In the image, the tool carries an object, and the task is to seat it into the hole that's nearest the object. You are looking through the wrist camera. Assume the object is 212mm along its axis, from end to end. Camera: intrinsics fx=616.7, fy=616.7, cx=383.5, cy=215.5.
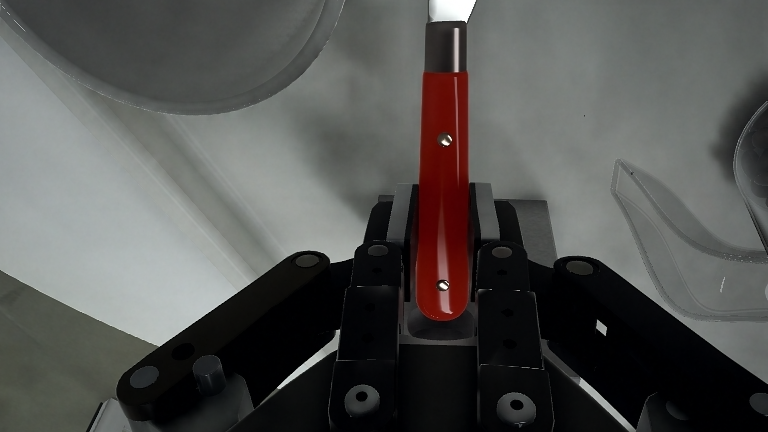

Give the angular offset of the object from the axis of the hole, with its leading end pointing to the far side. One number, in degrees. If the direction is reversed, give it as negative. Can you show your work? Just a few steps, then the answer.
Leading end at (441, 317)
50 mm back along its center line: (443, 185)
If it were straight, that would be at (448, 208)
The difference has a component of 28.9 px to the far side
At about 1.99 px/mm, that's 28.9 / 1.99 = 14.5 mm
Its tail end leans asin(14.5 / 50) = 17° that way, so its leading end points to the near side
Answer: -17
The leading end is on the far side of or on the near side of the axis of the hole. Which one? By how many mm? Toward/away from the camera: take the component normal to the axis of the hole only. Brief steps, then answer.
Leading end at (441, 317), hole at (441, 323)
Gap along the axis ≈ 2.6 mm
Pushed straight in, it lands at (441, 322)
Its miss has a component of 1.0 px to the far side
Scale that way ≈ 2.18 px/mm
Offset = 1.0 / 2.18 = 0.5 mm
Answer: far side, 0.5 mm
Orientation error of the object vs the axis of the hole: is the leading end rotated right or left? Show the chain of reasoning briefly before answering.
Leading end at (441, 317)
50 mm back along its center line: (443, 185)
If it were straight, that would be at (448, 208)
The difference has a component of 5.9 px left
At about 3.23 px/mm, that's 5.9 / 3.23 = 1.8 mm
Its tail end leans asin(1.8 / 50) = 2° that way, so its leading end points right
Answer: right
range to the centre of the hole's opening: 22.4 cm
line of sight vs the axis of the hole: 40°
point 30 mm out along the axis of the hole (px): (444, 263)
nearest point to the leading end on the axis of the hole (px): (441, 318)
